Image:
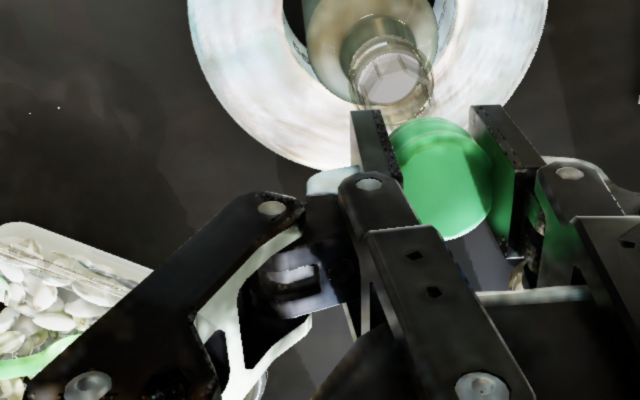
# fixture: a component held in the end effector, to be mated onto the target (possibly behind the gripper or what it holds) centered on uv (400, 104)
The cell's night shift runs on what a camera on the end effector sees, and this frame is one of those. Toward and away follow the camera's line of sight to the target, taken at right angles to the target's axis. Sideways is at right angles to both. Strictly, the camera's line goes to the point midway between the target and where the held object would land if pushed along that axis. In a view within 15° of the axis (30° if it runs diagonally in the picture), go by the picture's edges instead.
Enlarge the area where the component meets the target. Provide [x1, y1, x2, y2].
[290, 0, 560, 270]
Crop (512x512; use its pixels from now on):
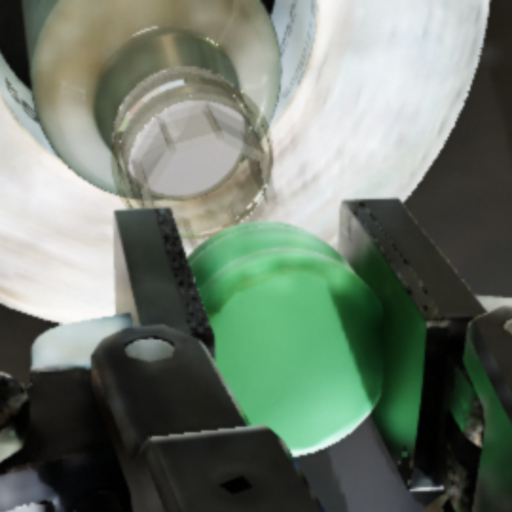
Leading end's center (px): (258, 314)
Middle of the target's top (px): (209, 198)
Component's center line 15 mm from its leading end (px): (282, 353)
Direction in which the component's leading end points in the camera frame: [-0.05, -0.36, 0.93]
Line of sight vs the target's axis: 22°
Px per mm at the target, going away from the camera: 6.3
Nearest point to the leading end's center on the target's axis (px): (242, 271)
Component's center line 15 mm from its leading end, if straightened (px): (281, 366)
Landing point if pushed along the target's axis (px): (224, 237)
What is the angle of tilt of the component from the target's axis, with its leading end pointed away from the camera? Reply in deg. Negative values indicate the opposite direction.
6
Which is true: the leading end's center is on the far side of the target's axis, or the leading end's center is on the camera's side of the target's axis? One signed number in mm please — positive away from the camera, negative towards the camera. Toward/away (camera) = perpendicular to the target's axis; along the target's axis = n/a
7
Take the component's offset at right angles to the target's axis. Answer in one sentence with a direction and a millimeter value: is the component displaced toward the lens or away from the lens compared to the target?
It is displaced 7 mm away from the lens.
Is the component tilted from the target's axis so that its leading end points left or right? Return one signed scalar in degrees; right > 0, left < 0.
-3
